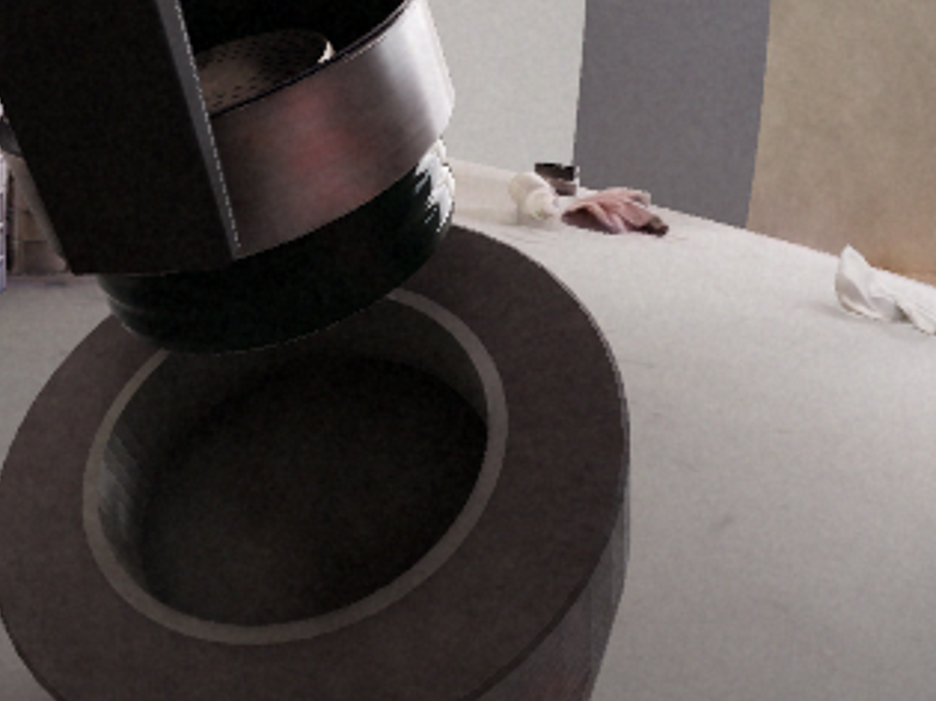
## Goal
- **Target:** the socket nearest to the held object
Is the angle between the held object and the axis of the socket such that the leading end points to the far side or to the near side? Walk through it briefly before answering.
Leading end at x=280, y=240
30 mm back along its center line: x=216, y=80
If it were straight, that would be at x=217, y=94
The difference has a component of 16.2 px to the far side
At about 3.14 px/mm, that's 16.2 / 3.14 = 5.2 mm
Its back end leans asin(5.2 / 30) = 10° that way, so its leading end points to the near side
So: near side
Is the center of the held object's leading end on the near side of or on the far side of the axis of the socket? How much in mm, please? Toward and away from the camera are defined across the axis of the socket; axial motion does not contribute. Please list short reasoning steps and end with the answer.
Leading end at x=280, y=240, socket at x=283, y=439
Gap along the axis ≈ 9.7 mm
Pushed straight in, it lands at x=297, y=281
Its miss has a component of 138.5 px to the far side
Scale that way ≈ 4.37 px/mm
Offset = 138.5 / 4.37 = 31.7 mm
So: far side, 31.7 mm
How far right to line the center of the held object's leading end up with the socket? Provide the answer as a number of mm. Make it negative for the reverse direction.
-12.4
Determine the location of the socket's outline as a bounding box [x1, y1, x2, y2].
[98, 291, 487, 624]
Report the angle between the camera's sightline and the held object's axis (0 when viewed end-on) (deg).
62°
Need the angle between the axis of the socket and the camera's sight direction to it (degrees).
41°
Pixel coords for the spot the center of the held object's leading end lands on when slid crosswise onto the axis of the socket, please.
x=263, y=399
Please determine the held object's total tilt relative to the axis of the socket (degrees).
10°
